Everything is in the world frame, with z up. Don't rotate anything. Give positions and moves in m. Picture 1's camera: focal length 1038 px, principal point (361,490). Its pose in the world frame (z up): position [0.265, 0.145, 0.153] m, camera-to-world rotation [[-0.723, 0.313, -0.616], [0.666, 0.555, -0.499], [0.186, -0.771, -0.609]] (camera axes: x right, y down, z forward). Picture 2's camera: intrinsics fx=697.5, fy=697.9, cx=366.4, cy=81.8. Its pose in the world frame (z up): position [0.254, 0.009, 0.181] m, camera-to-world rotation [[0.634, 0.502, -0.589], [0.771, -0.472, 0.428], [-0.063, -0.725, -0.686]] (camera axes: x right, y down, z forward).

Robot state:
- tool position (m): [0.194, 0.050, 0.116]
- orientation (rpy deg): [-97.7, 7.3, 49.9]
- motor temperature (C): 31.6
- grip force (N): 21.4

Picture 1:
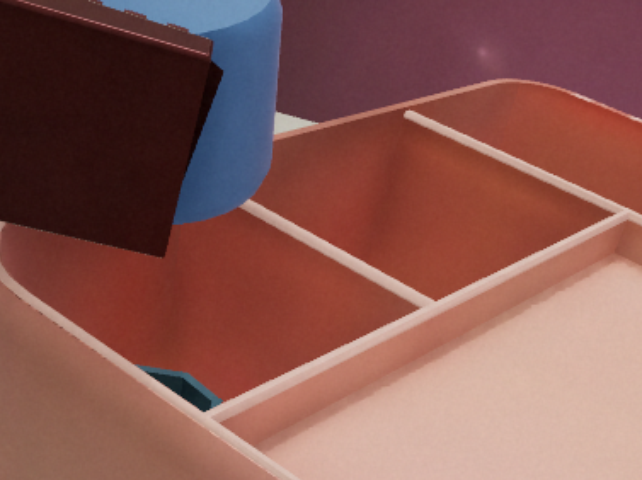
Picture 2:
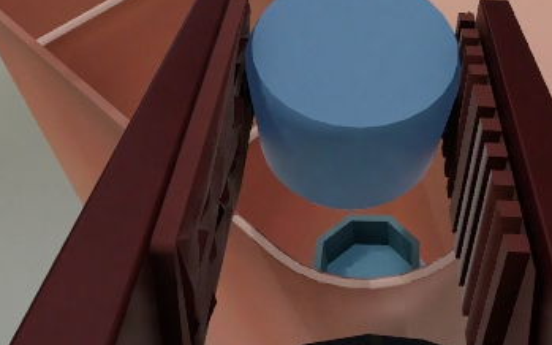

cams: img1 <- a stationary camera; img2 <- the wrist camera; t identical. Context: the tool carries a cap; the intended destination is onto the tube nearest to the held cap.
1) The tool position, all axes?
[0.194, 0.050, 0.116]
